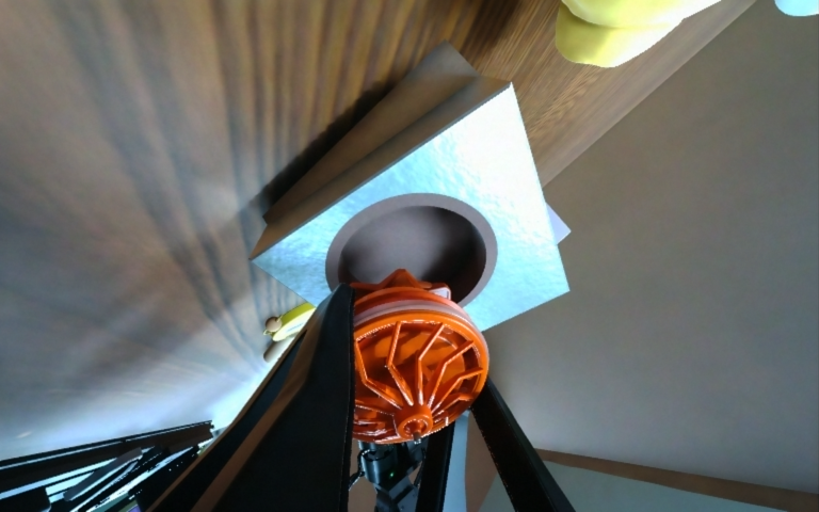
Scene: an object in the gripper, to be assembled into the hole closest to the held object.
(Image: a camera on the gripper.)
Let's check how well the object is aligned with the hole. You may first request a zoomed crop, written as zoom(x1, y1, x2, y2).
zoom(240, 122, 630, 512)
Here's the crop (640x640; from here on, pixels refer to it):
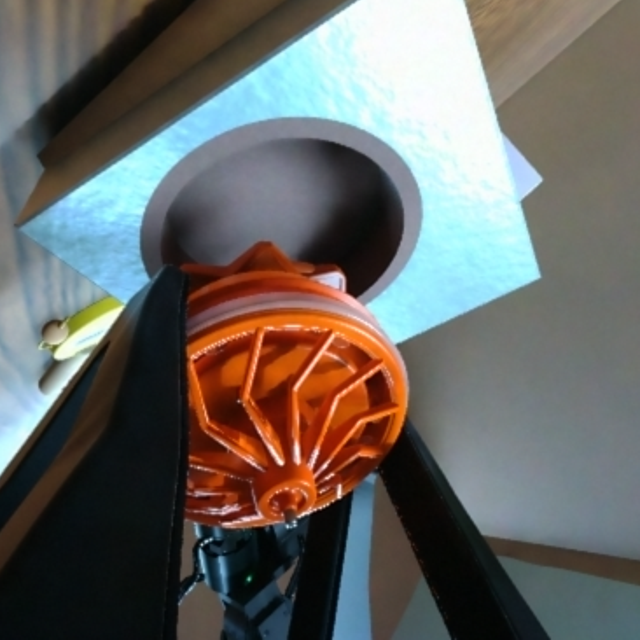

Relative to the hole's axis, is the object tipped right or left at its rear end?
Right

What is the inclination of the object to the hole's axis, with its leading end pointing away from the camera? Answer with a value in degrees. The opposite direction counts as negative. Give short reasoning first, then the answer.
If it were straight, the object would be seen about 54° from end-on
It's seen about 40° from end-on
Its rear end leans 54 - 40 = 14° towards the camera, so its leading end points away from the camera
=> 14

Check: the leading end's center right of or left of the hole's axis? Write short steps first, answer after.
Leading end at (253, 343), hole at (285, 247)
Gap along the axis ≈ 14.1 mm
Pushed straight in, it lands at (247, 296)
Its miss has a component of 45.3 px left
Scale that way ≈ 4.2 px/mm
Offset = 45.3 / 4.2 = 10.8 mm
=> Left

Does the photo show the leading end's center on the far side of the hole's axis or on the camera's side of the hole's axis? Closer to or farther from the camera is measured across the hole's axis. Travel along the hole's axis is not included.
Far side

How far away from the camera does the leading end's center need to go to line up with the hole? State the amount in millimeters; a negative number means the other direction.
-13.8

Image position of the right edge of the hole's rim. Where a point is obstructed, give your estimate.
(404, 227)

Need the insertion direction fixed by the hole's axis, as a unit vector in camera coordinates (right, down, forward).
[-0.14, -0.61, 0.78]

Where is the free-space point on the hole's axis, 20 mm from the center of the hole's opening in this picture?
(301, 316)

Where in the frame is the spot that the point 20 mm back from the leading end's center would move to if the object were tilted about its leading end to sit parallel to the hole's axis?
(263, 433)
